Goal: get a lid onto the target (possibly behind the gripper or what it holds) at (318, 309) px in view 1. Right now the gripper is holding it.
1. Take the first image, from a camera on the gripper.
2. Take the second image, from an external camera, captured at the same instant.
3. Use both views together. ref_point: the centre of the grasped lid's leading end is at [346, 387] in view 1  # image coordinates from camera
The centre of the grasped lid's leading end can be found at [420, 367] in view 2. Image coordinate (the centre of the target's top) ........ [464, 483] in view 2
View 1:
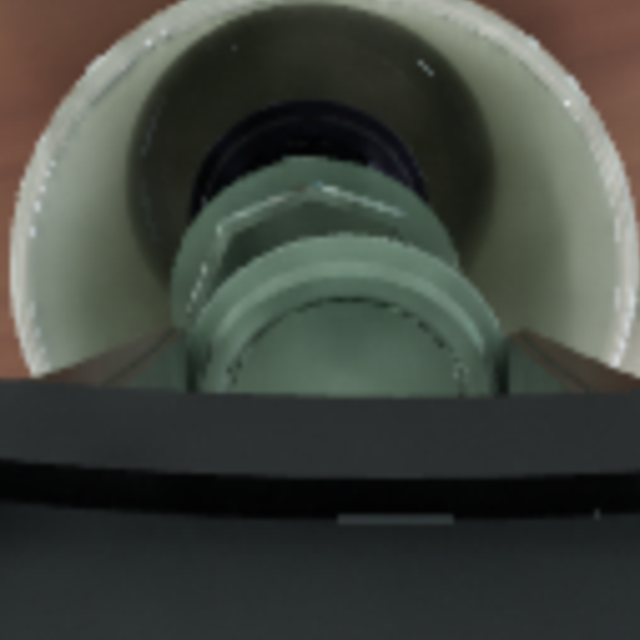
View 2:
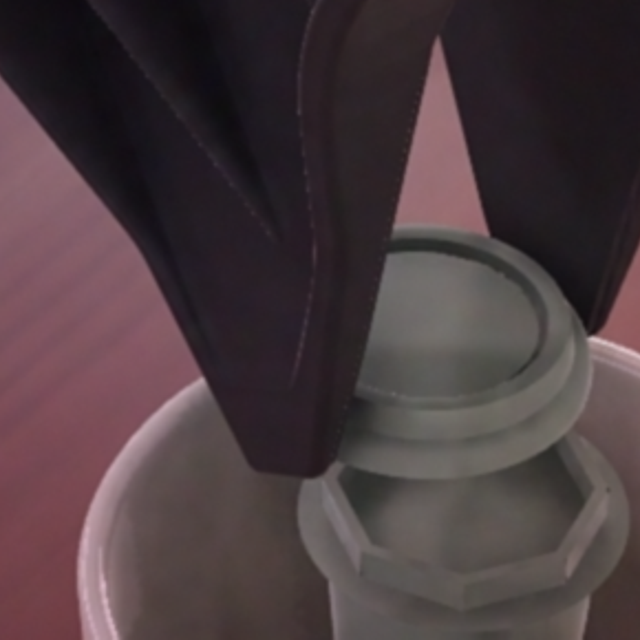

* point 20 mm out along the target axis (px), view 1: [325, 361]
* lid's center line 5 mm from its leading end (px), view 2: [423, 331]
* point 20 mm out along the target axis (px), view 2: [471, 345]
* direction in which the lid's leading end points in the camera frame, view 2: [-0.07, 0.78, 0.62]
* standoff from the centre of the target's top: 14.8 mm
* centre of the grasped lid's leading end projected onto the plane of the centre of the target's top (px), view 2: [416, 469]
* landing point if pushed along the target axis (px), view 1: [339, 347]

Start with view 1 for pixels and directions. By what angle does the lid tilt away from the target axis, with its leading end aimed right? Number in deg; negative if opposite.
3

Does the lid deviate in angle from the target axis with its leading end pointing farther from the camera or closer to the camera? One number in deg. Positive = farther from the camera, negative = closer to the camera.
-1

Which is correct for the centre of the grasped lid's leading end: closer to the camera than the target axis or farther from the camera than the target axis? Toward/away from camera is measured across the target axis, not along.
farther

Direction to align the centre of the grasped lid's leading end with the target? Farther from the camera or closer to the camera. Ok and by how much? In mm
closer, 5.2 mm

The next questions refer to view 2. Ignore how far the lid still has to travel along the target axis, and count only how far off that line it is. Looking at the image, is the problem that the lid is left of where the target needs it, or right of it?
It's left of it.
